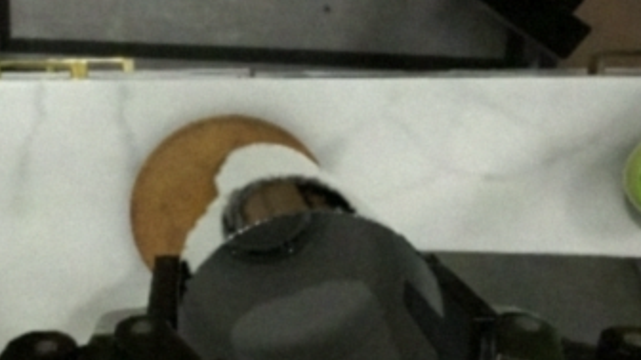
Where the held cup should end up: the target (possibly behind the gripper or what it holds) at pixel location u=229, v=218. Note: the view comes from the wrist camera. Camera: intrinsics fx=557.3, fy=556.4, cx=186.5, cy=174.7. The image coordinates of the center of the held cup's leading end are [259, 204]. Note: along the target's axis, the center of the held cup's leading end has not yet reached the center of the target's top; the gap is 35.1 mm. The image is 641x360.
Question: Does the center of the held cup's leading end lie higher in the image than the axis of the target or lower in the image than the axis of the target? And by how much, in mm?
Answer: higher, 16 mm

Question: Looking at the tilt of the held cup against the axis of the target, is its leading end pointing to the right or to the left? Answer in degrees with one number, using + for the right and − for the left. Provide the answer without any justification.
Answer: -7

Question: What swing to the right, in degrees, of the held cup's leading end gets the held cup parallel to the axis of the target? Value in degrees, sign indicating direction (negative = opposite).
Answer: 7

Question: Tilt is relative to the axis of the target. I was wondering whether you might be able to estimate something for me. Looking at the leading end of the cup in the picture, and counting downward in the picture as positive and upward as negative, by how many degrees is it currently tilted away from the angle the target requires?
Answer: -6°

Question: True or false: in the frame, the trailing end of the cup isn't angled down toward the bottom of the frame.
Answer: False
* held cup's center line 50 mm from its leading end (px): [278, 255]
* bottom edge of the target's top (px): [227, 313]
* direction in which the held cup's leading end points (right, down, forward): [0.00, -0.29, 0.96]
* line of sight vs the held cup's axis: 21°
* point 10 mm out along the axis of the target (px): [228, 224]
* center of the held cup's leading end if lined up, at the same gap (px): [225, 240]
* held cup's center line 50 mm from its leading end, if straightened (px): [260, 240]
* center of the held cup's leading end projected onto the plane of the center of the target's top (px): [259, 186]
